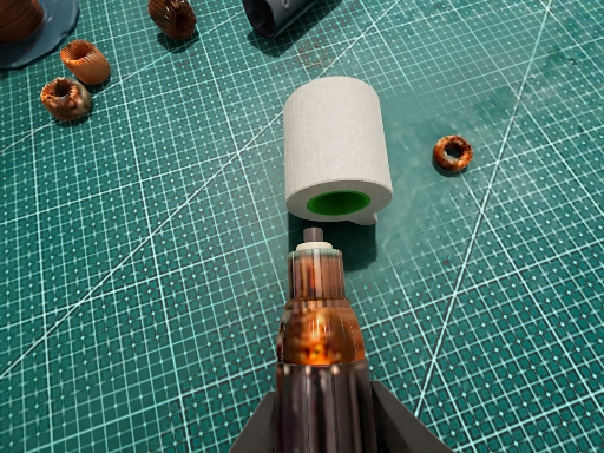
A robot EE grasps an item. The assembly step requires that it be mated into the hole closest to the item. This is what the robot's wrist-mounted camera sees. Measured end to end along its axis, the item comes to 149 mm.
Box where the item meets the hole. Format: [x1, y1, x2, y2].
[130, 83, 500, 453]
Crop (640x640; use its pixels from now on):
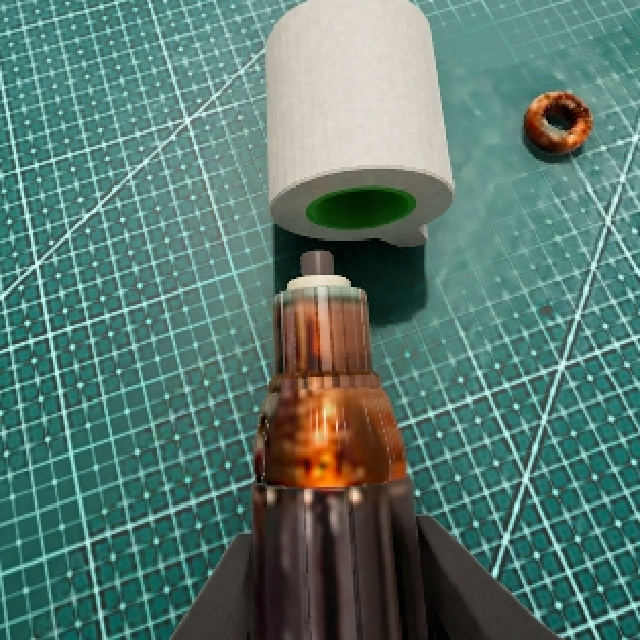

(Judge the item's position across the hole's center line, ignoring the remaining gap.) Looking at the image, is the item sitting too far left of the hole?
Yes

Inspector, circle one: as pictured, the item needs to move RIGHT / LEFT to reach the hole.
Right

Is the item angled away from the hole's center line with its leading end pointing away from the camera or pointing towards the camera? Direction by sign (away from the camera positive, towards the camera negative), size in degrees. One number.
-2
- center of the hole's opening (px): x=360, y=210
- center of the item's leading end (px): x=316, y=254
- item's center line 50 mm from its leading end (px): x=332, y=517
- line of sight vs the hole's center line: 68°
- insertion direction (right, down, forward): [-0.04, -0.95, 0.32]
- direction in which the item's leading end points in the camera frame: [-0.05, -0.96, 0.29]
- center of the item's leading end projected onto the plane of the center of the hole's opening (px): x=314, y=211
